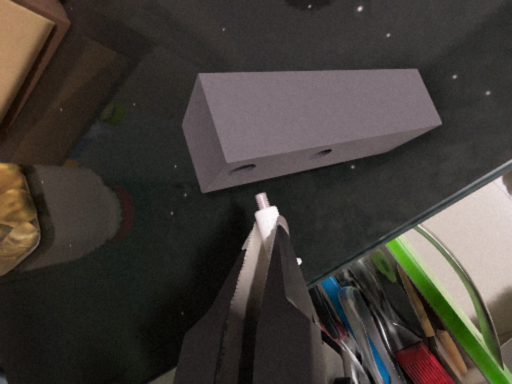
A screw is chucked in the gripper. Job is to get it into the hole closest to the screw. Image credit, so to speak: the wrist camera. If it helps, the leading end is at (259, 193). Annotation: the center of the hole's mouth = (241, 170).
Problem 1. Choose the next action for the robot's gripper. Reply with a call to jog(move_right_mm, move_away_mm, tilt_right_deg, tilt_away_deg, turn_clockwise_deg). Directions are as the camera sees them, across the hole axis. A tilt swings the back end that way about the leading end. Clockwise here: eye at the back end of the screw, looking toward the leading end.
jog(-2.9, -7.9, 0, -1, 0)
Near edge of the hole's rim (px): (240, 166)
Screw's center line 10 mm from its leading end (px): (270, 224)
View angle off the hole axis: 76°
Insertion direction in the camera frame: [-0.31, -0.94, 0.16]
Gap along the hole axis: 6.8 mm
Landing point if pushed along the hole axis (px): (253, 173)
